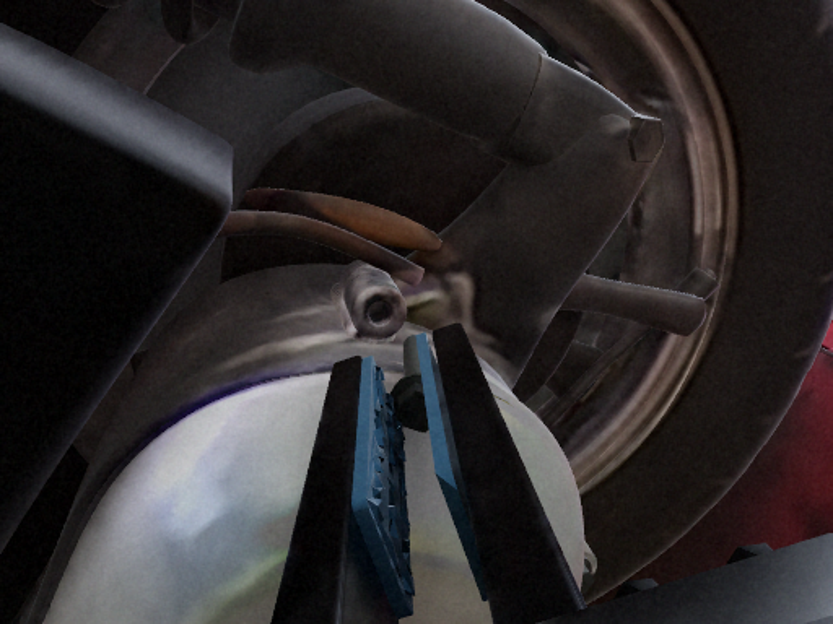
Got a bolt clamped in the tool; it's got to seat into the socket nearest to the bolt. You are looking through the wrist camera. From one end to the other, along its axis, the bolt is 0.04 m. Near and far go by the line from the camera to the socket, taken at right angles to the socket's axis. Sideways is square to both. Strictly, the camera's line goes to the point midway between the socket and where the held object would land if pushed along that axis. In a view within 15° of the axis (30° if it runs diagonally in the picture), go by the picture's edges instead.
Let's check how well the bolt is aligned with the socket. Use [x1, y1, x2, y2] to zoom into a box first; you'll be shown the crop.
[330, 280, 500, 450]
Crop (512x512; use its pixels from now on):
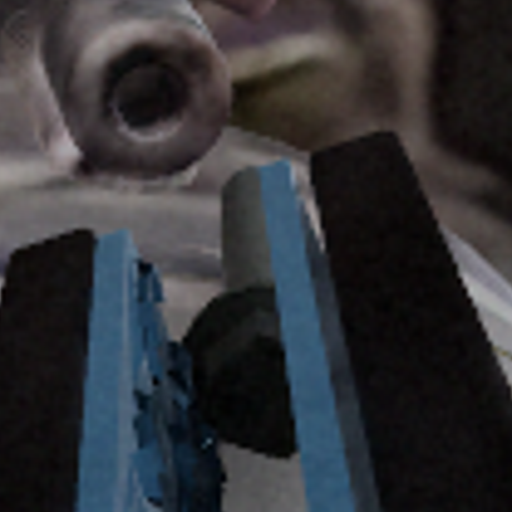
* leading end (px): [255, 197]
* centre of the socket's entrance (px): [149, 102]
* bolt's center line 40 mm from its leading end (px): [272, 400]
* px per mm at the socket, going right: 11.7
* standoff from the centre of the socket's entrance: 10.9 mm
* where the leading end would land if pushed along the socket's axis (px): [229, 148]
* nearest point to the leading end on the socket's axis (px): [171, 148]

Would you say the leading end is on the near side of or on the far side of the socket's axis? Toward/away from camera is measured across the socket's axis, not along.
far side

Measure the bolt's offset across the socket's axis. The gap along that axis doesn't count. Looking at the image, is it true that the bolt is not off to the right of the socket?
No

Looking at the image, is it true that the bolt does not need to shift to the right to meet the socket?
Yes

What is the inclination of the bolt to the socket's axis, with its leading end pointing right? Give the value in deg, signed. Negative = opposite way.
+8

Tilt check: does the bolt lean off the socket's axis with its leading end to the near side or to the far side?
far side
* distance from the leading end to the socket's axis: 8.5 mm
